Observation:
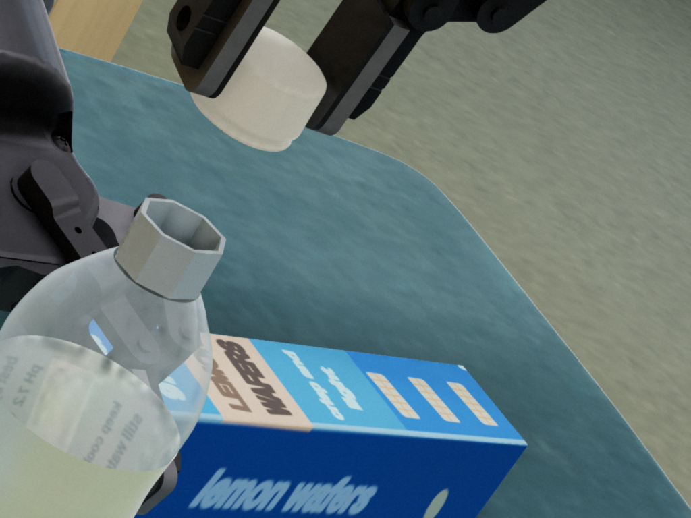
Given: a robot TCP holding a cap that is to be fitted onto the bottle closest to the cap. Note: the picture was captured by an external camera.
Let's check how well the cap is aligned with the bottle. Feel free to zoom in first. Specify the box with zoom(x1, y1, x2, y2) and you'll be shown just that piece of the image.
zoom(110, 10, 390, 290)
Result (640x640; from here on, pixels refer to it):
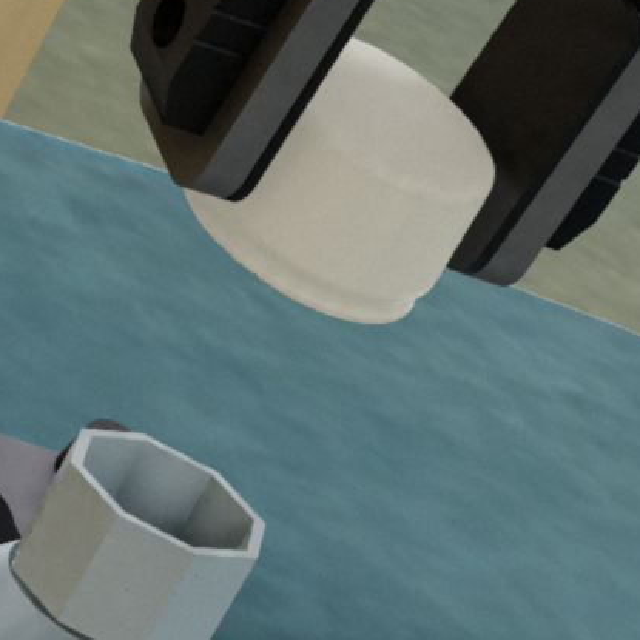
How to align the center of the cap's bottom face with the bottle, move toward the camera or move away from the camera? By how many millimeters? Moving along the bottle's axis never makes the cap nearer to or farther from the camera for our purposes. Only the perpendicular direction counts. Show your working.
Lower end at [297, 237], bottle at [169, 492]
Gap along the axis ≈ 33.8 mm
Pushed straight on, it lands at [160, 479]
Its miss has a component of 7.3 px away from the camera
Scale that way ≈ 3.49 px/mm
Offset = 7.3 / 3.49 = 2.1 mm
Answer: toward, 2.1 mm
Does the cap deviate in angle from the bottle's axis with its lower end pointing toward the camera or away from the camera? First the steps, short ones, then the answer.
If it were straight, the cap would be seen about 70° from end-on
It's seen about 66° from end-on
Its top leans 70 - 66 = 4° toward the camera, so its lower end points away from the camera
Answer: away
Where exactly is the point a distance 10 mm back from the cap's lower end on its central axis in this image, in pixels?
[342, 168]
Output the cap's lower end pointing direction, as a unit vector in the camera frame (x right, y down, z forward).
[-0.52, 0.73, 0.44]
